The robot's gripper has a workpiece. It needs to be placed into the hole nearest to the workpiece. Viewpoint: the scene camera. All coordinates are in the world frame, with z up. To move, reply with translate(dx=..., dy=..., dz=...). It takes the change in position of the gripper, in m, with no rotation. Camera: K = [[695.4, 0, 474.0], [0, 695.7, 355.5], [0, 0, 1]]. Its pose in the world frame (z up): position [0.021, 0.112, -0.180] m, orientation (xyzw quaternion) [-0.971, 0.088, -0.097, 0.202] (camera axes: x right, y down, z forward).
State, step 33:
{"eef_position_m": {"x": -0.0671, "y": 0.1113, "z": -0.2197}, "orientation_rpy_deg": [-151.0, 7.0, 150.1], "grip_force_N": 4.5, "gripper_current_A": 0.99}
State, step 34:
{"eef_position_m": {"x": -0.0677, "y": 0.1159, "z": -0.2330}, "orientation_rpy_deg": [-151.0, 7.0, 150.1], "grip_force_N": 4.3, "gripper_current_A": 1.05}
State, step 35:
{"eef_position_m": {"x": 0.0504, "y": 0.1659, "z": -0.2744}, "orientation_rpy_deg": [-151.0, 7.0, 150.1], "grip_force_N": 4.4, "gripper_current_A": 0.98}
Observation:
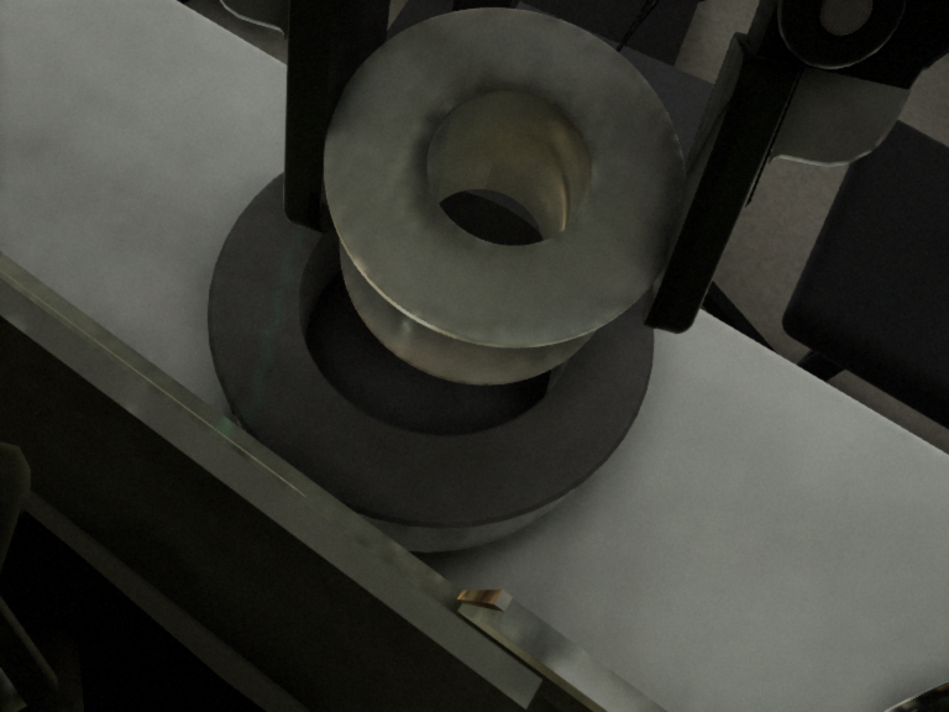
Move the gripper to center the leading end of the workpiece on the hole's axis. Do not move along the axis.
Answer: translate(dx=-0.0079, dy=-0.0061, dz=0.0000)
